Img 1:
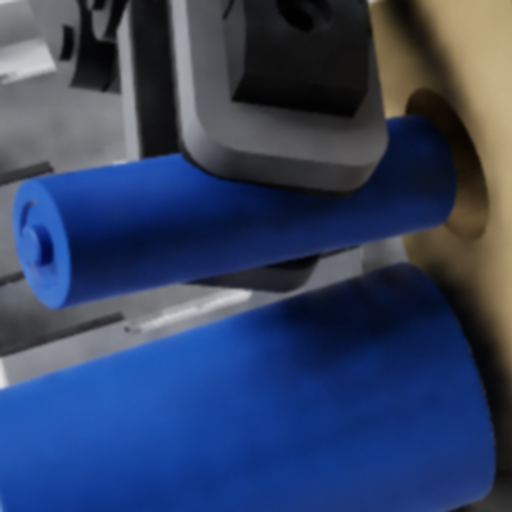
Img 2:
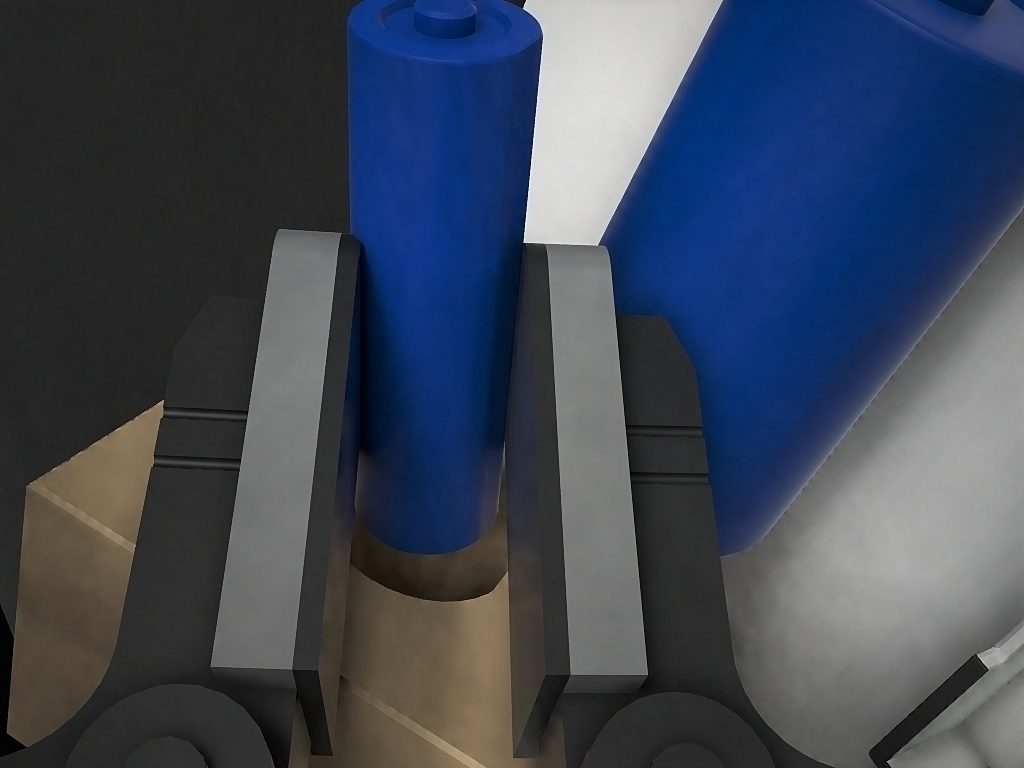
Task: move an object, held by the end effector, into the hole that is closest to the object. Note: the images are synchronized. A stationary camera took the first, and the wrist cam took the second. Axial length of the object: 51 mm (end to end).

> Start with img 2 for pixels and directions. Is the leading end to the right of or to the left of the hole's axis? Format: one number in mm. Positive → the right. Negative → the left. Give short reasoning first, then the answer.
Leading end at (426,507), hole at (423,527)
Gap along the axis ≈ 2.8 mm
Pushed straight in, it lands at (419,527)
Its miss has a component of 3.7 px to the left
Scale that way ≈ 9.85 px/mm
Offset = 3.7 / 9.85 = 0.4 mm
So: -0.4
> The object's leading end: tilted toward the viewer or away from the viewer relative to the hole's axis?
Away
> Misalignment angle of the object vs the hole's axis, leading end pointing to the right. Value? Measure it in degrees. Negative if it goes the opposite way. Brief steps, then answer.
Leading end at (426,507)
50 mm back along its center line: (445,16)
If it were straight, that would be at (594,31)
The difference has a component of 142.1 px to the left
At about 13.53 px/mm, that's 142.1 / 13.53 = 10.5 mm
Its tail end leans asin(10.5 / 50) = 12° that way, so its leading end points to the right
So: 12
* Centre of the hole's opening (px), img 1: (445,165)
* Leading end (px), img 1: (426,170)
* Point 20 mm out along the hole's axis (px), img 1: (299,220)
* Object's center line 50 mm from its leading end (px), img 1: (37,246)
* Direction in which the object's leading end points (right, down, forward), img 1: [0.78, -0.22, 0.59]
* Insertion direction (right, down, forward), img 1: [0.83, -0.37, 0.41]
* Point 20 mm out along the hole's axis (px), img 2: (478,372)
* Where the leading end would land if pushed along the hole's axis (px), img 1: (445,163)
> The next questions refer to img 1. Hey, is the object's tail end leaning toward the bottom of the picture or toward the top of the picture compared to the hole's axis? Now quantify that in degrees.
Up, 8°
